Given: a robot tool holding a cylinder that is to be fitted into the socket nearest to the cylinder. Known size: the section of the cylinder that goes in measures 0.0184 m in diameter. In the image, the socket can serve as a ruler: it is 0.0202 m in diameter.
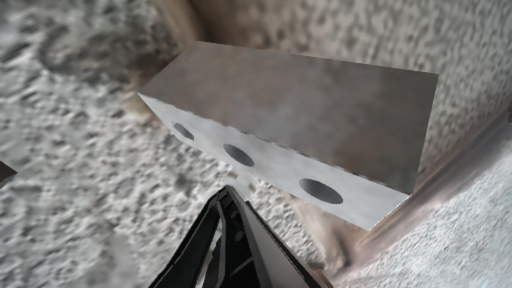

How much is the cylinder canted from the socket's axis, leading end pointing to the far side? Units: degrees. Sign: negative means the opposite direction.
-1
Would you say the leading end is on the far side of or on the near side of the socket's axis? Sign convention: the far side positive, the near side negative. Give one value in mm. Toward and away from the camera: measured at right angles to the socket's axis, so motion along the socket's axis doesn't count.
2
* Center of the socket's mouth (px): [238, 155]
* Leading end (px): [246, 174]
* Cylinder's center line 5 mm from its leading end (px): [241, 182]
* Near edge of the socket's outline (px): [241, 150]
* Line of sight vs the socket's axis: 72°
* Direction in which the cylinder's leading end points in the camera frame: [0.50, -0.77, 0.39]
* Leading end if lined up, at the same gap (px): [232, 163]
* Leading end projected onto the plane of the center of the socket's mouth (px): [251, 166]
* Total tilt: 1°
